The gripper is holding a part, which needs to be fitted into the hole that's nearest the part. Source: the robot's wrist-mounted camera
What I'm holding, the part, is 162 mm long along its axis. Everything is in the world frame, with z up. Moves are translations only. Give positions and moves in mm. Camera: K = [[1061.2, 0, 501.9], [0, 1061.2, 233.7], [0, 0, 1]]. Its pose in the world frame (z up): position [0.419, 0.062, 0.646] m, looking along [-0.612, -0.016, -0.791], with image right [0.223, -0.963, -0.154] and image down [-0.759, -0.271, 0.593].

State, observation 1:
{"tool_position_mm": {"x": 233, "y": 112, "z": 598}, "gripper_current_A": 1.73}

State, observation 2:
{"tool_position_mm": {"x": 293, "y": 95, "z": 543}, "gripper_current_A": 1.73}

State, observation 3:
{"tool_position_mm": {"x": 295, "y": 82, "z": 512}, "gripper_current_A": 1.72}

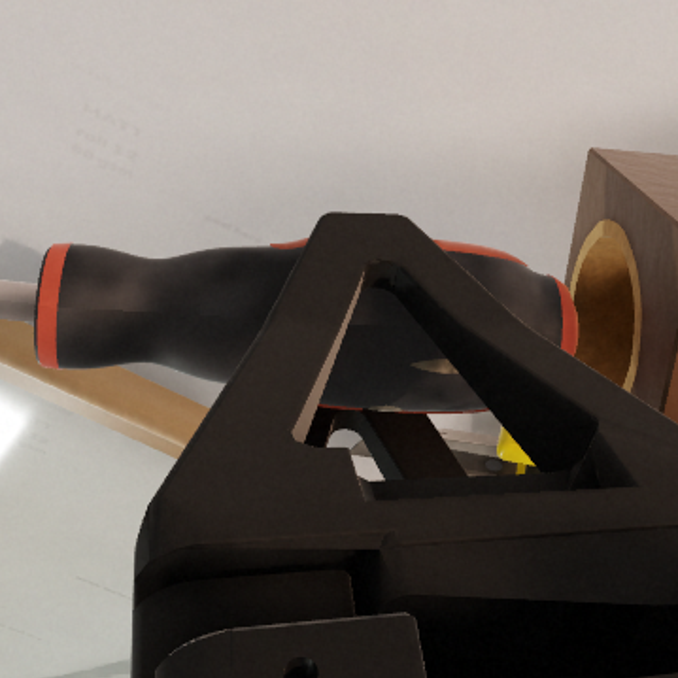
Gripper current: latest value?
1.72 A

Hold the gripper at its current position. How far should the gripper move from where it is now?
{"x": 0, "y": 0, "z": 0}
